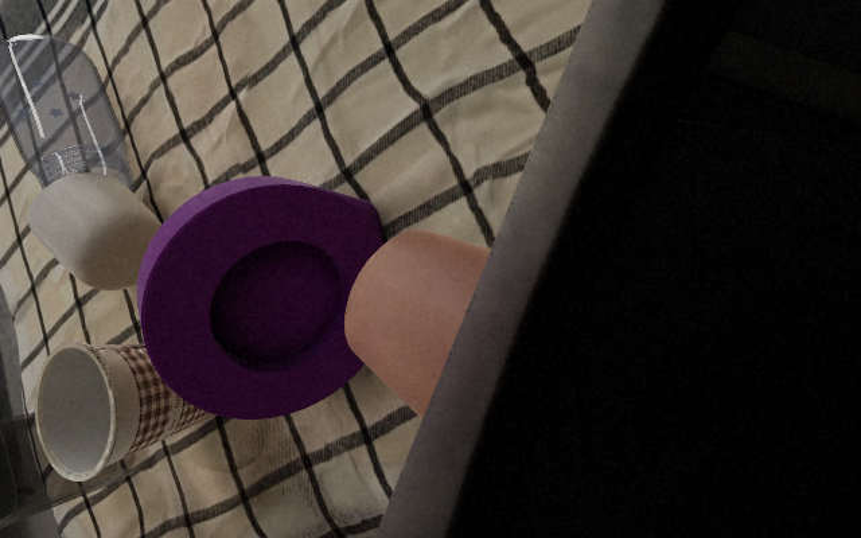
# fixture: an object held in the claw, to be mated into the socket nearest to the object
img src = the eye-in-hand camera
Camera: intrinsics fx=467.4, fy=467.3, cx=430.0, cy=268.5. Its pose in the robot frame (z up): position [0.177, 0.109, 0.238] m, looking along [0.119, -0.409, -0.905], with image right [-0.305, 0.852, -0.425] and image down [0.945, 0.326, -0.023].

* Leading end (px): [398, 294]
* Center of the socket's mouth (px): [285, 308]
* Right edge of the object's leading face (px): [444, 274]
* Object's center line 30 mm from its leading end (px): [454, 327]
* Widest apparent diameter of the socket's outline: 146 px
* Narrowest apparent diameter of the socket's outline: 124 px
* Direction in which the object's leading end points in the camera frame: [-0.73, -0.37, 0.57]
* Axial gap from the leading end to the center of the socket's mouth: 41.0 mm
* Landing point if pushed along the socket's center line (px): [355, 267]
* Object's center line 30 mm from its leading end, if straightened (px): [440, 321]
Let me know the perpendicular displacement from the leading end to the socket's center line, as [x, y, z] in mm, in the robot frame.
[24.8, -13.2, 24.7]
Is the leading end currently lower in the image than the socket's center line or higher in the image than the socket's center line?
Higher
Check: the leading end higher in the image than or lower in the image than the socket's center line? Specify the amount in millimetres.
Higher, 12.9 mm
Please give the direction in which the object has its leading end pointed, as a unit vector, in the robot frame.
[-0.06, -0.98, -0.20]
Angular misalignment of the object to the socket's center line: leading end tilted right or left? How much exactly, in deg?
Left, 14°
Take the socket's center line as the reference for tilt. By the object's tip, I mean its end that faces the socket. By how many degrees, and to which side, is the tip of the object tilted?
14° to the left
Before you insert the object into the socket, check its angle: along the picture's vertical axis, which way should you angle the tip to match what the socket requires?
Down
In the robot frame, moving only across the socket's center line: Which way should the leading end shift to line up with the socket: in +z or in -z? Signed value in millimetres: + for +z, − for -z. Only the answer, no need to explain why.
+24.7
